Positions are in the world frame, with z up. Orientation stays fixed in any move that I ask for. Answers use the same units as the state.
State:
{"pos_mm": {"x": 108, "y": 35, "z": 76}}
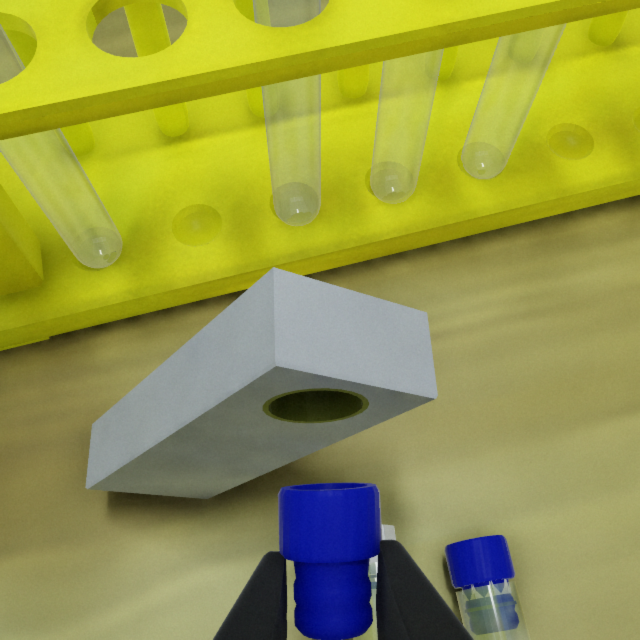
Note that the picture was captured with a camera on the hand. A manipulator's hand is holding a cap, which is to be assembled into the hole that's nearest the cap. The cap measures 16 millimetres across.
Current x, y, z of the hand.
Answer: {"x": 108, "y": 35, "z": 76}
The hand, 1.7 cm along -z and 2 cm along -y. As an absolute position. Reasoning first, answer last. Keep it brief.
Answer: Now at {"x": 108, "y": 35, "z": 76}
Move by {"x": 0, "y": -20, "z": -17}
x: 108 + 0 = 108
y: 35 - 20 = 15
z: 76 - 17 = 59
Final answer: {"x": 108, "y": 15, "z": 59}
